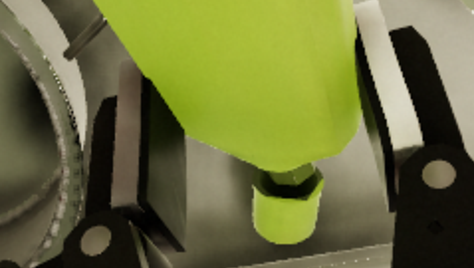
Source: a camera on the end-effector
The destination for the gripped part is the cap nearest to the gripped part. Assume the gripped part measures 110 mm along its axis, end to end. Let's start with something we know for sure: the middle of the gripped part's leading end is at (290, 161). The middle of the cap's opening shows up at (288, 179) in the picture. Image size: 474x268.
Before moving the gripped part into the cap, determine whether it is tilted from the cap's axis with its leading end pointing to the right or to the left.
Right
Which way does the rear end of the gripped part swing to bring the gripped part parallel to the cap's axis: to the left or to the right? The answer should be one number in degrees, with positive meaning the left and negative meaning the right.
-12
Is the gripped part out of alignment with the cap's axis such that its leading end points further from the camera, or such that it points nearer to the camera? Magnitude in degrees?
26° further
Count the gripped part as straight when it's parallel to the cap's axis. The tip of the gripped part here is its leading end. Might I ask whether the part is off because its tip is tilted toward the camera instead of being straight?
No
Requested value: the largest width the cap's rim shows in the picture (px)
59
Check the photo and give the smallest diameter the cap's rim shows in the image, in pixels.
38
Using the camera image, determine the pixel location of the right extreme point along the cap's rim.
(317, 181)
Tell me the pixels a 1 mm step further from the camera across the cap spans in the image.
2.4
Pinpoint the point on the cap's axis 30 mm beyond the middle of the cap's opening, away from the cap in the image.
(297, 84)
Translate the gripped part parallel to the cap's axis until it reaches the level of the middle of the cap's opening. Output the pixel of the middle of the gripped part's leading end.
(289, 178)
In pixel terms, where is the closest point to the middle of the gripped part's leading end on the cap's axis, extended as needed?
(289, 162)
